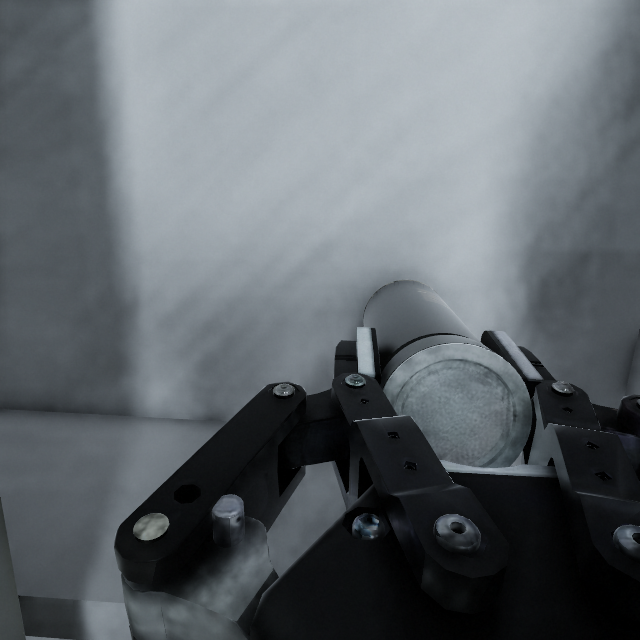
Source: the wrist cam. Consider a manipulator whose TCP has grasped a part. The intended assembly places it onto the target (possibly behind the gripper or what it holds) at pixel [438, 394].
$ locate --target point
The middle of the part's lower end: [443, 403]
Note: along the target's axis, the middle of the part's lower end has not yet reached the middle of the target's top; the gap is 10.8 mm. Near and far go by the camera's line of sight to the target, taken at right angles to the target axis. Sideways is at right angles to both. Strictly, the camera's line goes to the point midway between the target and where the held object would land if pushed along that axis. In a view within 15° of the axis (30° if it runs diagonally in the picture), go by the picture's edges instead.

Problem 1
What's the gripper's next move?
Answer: Tilt the part's rear end 2.8 degrees left and 6.8 degrees away from the camera, pivoting on its leading end. Move the part 2 mm away from the camera. Then push it straight on.
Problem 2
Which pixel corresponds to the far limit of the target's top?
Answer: [462, 446]
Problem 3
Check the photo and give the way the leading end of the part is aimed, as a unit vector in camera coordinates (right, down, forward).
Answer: [0.06, -0.14, 0.99]
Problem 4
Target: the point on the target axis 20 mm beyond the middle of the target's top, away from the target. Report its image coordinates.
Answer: [452, 424]
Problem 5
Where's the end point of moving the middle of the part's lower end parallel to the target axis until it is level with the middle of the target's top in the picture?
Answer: [437, 388]
